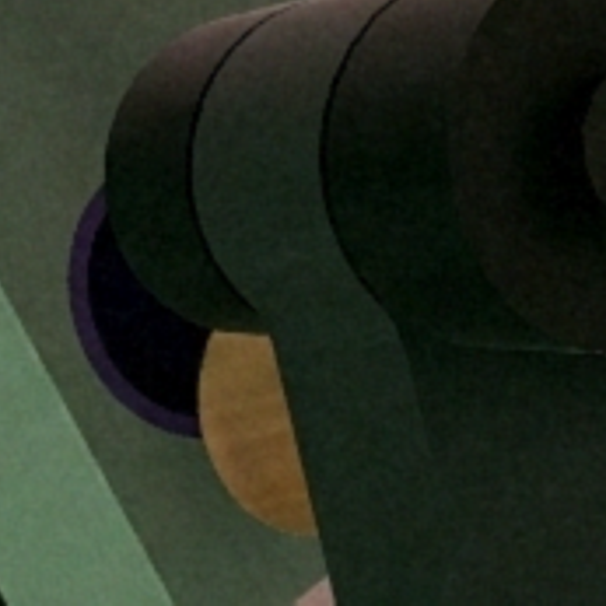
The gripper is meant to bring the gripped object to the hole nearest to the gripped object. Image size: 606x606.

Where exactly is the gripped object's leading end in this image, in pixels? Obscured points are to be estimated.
(295, 404)
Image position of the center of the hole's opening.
(202, 289)
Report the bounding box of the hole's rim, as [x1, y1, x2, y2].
[87, 166, 309, 418]
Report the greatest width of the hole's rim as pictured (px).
255
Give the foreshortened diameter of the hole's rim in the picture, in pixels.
217
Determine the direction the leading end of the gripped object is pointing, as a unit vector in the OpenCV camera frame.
[-0.75, 0.29, 0.60]
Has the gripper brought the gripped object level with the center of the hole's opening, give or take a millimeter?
No
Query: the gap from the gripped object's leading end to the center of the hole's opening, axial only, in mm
14.7
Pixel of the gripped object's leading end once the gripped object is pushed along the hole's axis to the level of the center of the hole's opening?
(219, 429)
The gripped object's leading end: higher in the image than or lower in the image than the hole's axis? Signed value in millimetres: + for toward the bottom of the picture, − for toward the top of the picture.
+14.9
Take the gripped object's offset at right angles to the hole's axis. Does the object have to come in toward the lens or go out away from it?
out
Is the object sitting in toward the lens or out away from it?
in
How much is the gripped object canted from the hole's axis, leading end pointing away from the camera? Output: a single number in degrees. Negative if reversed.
-4
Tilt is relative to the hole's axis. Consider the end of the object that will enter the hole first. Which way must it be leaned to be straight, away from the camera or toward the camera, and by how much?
Away from the camera, 4°
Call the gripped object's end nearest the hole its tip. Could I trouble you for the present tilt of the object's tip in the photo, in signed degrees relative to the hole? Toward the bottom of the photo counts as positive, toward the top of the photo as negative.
-4°
